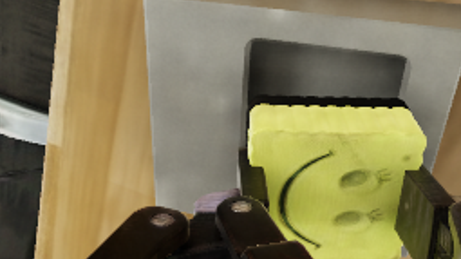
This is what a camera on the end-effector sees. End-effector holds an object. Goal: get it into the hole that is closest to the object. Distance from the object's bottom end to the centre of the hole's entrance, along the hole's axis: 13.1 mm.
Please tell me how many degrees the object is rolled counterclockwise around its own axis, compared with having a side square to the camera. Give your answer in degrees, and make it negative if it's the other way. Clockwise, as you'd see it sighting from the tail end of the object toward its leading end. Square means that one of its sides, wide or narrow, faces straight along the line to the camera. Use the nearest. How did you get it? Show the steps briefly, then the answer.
Across its leading end, its midline runs from (244, 159) to (395, 163)
Square to the camera, that would run from (247, 178) to (395, 144)
So it's rolled about 18° clockwise
=> -18
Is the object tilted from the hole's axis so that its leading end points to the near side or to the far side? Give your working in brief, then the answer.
Leading end at (319, 161)
20 mm back along its center line: (330, 201)
If it were straight, that would be at (314, 203)
The difference has a component of 3.1 px to the near side
At about 2.48 px/mm, that's 3.1 / 2.48 = 1.2 mm
Its tail end leans asin(1.2 / 20) = 3° that way, so its leading end points to the far side
=> far side
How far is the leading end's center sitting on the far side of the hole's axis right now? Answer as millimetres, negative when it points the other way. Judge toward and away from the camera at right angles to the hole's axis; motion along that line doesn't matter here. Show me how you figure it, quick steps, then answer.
Leading end at (319, 161), hole at (316, 115)
Gap along the axis ≈ 13.1 mm
Pushed straight in, it lands at (322, 139)
Its miss has a component of 22.2 px to the far side
Scale that way ≈ 2.32 px/mm
Offset = 22.2 / 2.32 = 9.6 mm
=> +9.6
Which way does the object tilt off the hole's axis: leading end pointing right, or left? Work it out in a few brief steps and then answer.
Leading end at (319, 161)
20 mm back along its center line: (330, 201)
If it were straight, that would be at (314, 203)
The difference has a component of 15.3 px right
At about 3.4 px/mm, that's 15.3 / 3.4 = 4.5 mm
Its tail end leans asin(4.5 / 20) = 13° that way, so its leading end points left
=> left
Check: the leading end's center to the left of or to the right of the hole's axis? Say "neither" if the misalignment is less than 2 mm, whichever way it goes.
right
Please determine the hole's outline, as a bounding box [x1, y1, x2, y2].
[238, 36, 414, 189]
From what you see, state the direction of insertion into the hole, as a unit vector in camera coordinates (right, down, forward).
[0.25, -0.47, 0.84]
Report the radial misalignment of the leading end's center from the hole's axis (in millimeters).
10.0 mm
